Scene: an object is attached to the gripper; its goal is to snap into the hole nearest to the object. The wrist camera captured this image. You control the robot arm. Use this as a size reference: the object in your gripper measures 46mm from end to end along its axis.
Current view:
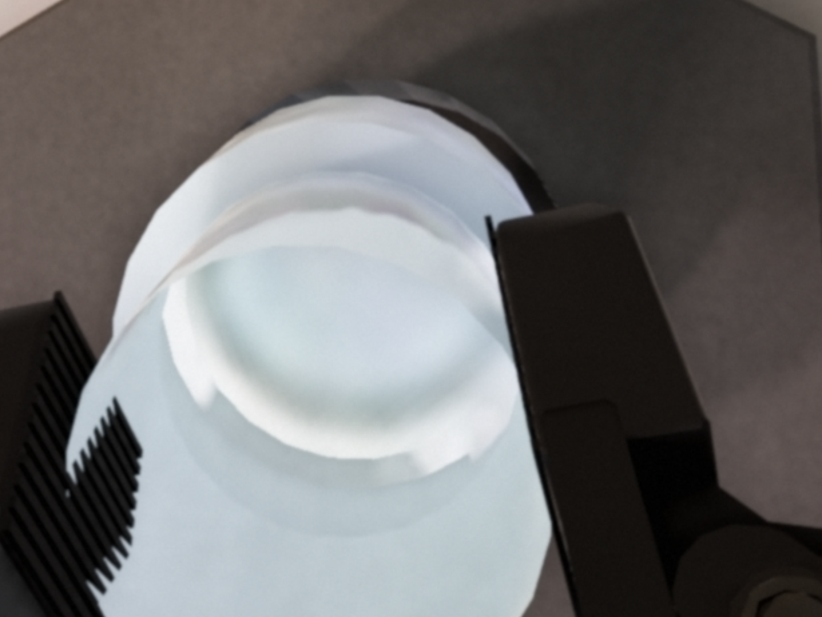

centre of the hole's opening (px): [360, 289]
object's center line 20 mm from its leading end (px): [335, 357]
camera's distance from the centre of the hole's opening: 12.6 cm

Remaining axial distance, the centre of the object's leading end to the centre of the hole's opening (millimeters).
Hard to tell from nearly end-on: about 0 to 12 mm. A look from the side would help.
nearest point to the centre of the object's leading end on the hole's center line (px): [351, 289]
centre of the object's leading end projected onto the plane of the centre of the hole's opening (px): [362, 286]

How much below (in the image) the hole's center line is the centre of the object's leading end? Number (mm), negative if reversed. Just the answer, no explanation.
-0.2

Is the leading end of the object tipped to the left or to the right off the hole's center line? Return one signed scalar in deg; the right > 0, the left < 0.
-6

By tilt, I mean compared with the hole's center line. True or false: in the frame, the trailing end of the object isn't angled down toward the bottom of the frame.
False

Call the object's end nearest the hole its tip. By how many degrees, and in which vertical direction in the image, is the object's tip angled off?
16° up
